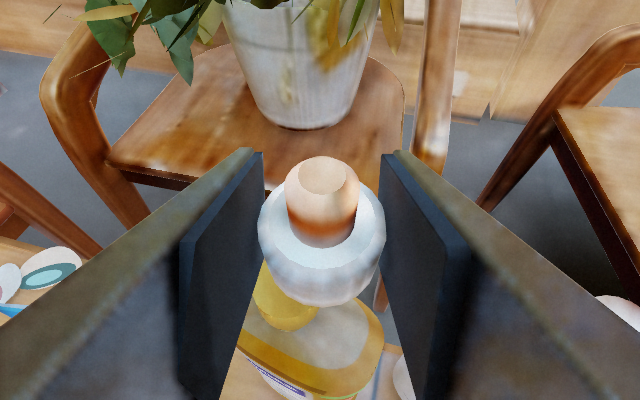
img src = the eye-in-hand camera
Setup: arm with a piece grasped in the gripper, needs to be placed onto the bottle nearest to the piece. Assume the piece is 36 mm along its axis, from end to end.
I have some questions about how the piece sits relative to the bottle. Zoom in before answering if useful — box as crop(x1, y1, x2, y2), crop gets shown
crop(190, 80, 490, 380)
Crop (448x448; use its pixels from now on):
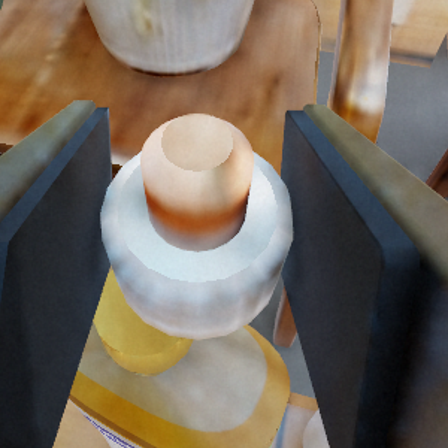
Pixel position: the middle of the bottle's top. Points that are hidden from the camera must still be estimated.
(143, 303)
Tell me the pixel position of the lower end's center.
(197, 256)
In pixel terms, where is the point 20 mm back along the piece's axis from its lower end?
(197, 203)
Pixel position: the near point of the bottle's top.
(149, 355)
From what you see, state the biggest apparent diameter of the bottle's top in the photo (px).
104
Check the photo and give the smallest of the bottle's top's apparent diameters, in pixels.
96
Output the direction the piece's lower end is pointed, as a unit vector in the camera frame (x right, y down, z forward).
[0.01, 0.54, 0.84]
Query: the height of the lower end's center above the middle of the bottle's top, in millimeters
31.7
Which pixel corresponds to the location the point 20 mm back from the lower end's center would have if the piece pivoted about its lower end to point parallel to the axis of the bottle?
(196, 198)
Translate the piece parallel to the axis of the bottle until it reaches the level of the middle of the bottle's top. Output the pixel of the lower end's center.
(198, 317)
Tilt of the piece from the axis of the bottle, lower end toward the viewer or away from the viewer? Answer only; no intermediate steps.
Away
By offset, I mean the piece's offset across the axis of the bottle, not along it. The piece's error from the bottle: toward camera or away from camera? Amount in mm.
Toward camera, 5.4 mm.
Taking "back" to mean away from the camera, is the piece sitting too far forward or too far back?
too far forward
